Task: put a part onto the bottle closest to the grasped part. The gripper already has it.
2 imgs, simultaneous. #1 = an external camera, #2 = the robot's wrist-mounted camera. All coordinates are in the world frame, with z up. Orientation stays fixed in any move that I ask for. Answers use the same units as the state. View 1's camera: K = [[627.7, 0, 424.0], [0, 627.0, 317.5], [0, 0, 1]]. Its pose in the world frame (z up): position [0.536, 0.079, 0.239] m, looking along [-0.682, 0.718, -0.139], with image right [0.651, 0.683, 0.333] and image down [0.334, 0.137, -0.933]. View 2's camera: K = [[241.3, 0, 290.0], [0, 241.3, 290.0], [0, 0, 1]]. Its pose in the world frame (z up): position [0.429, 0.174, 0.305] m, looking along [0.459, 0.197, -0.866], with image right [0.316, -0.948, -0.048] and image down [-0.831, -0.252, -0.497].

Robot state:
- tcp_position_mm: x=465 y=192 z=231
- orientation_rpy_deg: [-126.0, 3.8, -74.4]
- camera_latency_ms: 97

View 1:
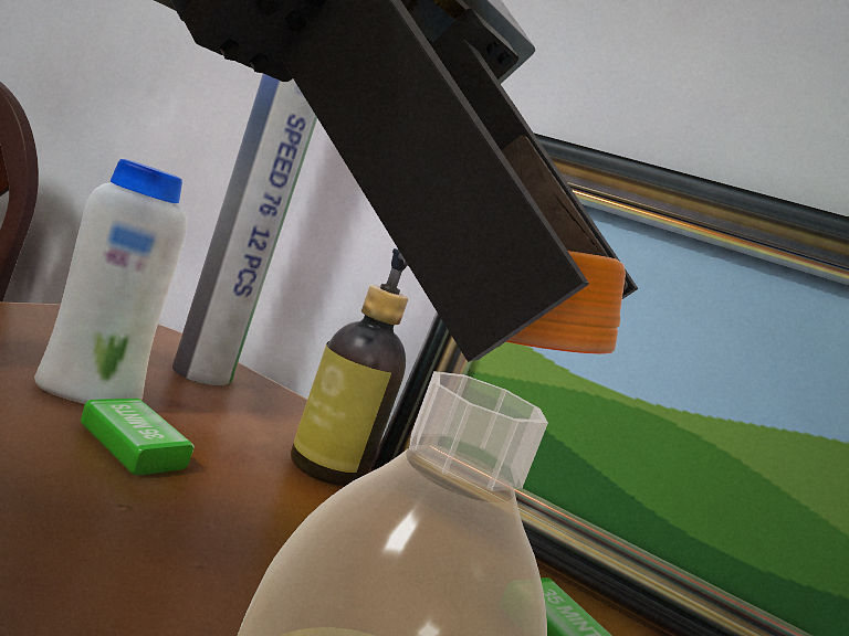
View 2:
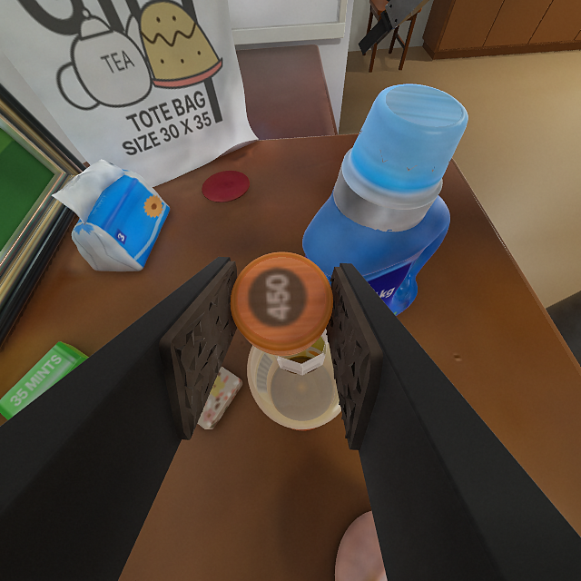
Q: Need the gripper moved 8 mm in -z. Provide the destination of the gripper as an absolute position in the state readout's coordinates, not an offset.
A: x=465 y=192 z=223

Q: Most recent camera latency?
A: 97 ms

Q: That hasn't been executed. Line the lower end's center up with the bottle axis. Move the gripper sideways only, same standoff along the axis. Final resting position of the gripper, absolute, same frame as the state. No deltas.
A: x=463 y=186 z=231
